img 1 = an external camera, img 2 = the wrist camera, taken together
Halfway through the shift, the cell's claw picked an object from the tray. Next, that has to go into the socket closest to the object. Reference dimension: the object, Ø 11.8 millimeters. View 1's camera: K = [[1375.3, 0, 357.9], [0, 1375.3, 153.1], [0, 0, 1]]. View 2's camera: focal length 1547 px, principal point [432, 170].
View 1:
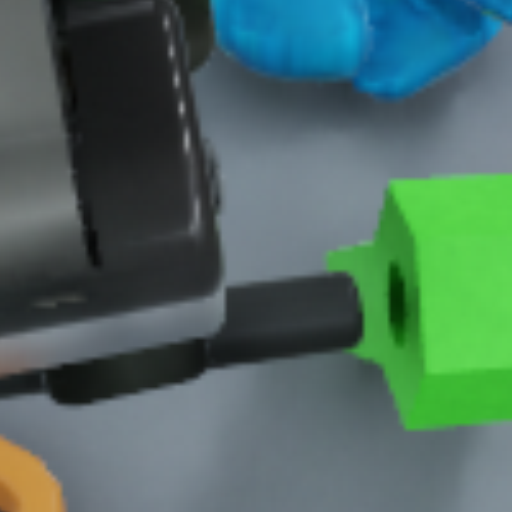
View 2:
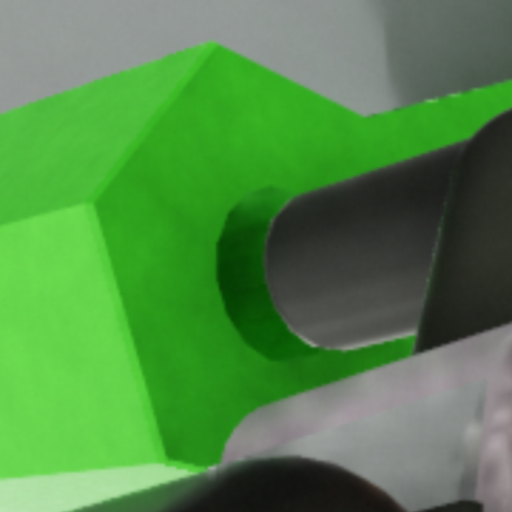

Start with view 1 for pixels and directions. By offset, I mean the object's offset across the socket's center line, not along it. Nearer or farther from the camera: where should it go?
farther
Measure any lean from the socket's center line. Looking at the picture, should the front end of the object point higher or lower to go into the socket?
lower
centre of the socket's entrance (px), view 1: [396, 304]
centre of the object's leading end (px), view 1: [357, 308]
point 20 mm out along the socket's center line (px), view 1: [267, 313]
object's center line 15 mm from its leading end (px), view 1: [258, 321]
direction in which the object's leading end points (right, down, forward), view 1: [0.97, -0.11, 0.20]
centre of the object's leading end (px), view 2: [311, 274]
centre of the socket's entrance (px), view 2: [282, 274]
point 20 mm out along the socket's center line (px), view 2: [483, 233]
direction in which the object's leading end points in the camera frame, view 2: [-0.74, 0.24, 0.63]
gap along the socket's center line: 6.9 mm
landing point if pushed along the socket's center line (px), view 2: [246, 287]
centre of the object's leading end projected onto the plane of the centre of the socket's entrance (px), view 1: [402, 304]
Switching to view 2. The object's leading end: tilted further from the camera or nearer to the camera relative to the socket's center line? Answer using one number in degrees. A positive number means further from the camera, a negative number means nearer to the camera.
1
